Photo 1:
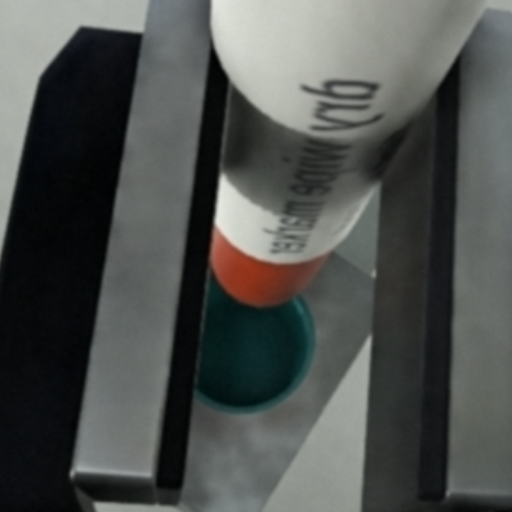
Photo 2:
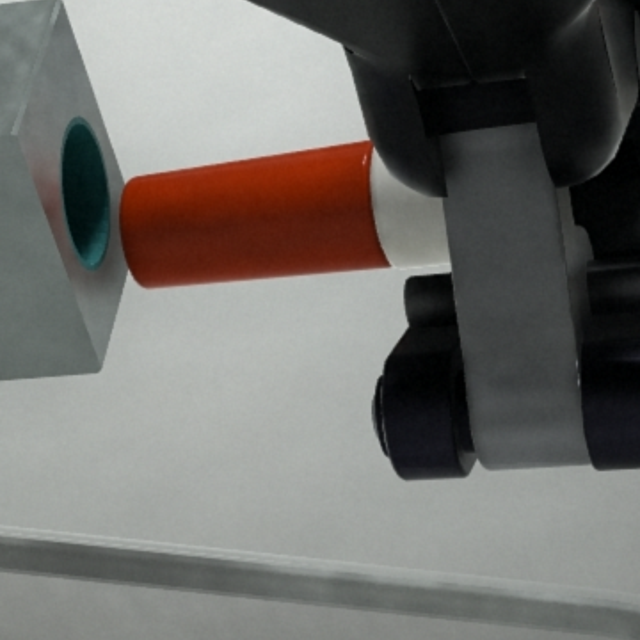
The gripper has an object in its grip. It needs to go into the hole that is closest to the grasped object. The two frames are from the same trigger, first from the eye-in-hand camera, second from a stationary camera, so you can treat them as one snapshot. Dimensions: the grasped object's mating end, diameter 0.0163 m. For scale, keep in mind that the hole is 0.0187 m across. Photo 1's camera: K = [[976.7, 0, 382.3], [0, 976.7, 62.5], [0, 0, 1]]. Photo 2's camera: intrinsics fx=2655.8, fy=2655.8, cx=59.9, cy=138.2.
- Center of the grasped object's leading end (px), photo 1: (265, 253)
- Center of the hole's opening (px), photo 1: (243, 338)
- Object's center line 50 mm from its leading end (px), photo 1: (297, 144)
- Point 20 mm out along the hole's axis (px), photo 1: (253, 308)
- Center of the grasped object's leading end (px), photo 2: (137, 233)
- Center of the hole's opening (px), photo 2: (85, 193)
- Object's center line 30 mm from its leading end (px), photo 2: (351, 207)
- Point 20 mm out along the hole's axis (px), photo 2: (231, 179)
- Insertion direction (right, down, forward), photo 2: [-0.94, 0.10, 0.32]
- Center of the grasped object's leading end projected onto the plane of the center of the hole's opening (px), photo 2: (113, 235)
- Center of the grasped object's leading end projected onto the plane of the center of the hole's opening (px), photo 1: (263, 259)
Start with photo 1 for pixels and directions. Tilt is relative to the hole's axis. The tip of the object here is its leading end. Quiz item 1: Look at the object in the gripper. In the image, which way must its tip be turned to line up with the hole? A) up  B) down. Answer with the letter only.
B
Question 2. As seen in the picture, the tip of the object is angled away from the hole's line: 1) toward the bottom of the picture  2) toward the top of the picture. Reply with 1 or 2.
2
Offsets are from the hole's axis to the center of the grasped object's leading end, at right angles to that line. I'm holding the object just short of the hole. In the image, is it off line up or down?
up
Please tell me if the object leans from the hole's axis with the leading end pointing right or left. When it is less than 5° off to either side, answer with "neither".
neither
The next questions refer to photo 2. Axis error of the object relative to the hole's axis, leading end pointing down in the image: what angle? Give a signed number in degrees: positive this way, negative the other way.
1
